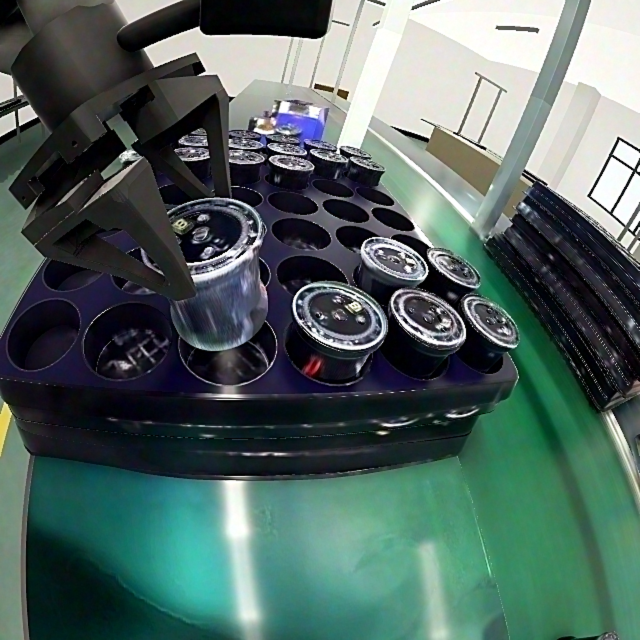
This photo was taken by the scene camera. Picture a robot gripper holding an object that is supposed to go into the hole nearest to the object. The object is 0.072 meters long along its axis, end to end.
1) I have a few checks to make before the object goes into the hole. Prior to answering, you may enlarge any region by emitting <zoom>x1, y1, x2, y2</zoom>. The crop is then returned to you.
<zoom>130, 200, 360, 430</zoom>
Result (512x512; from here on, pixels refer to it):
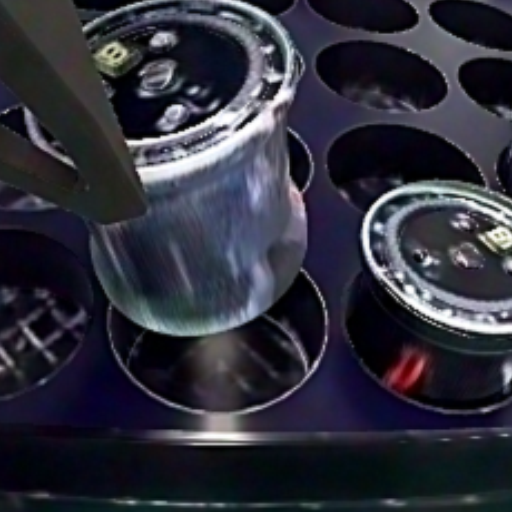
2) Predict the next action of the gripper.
Swing the object's top 11° right and 7° to the far side, pivoting on its leading end. Move the object 6 mm right and 16 mm to the near side. Then slide it straight in.
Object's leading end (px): (201, 244)
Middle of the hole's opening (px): (217, 316)
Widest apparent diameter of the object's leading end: 211 px
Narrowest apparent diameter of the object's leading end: 166 px
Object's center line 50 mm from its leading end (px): (171, 132)
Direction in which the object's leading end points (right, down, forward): [-0.08, 0.59, 0.81]
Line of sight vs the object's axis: 40°
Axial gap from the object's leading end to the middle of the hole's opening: 18 mm
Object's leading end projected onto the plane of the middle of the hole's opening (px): (200, 281)
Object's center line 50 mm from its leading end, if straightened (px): (205, 118)
